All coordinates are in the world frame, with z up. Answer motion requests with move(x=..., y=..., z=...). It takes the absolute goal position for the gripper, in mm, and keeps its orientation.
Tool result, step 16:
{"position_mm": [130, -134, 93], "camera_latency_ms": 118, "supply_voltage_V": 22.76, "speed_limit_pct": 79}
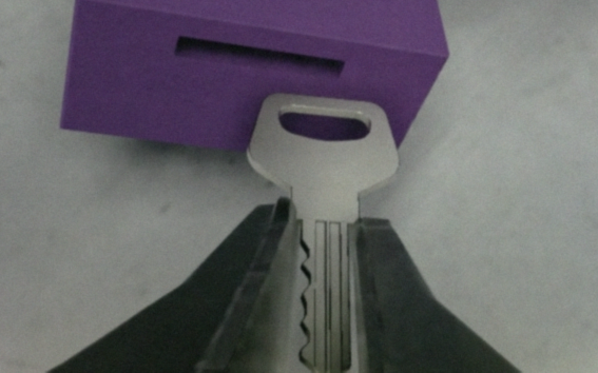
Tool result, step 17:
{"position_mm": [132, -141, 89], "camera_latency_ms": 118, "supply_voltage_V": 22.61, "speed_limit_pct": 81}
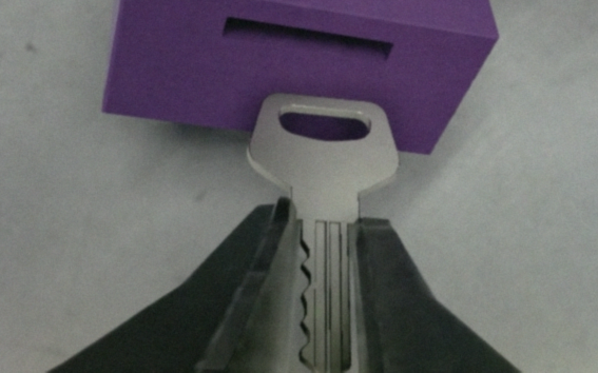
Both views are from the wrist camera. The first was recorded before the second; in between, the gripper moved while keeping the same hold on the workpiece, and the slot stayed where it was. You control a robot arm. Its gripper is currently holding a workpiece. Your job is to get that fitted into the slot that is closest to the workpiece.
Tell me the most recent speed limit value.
81%
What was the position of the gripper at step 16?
[130, -134, 93]
